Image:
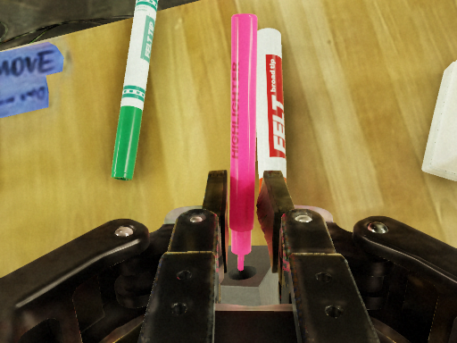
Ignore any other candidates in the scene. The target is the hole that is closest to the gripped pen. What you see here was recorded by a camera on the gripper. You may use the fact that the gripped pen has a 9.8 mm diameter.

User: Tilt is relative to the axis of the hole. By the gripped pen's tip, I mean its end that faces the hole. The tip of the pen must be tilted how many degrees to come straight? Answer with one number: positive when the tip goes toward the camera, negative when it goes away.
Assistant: +8°

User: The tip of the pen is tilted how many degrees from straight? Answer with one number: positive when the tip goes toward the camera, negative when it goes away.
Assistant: -8°

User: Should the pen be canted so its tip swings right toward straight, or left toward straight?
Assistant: Right

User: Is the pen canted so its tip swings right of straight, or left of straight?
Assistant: Left

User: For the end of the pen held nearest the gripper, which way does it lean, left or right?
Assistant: right

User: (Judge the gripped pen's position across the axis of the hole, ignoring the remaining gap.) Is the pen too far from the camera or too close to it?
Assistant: Too close to the camera, by 2.4 mm.

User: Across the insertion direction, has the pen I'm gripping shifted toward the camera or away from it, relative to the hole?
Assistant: It has shifted toward the camera.
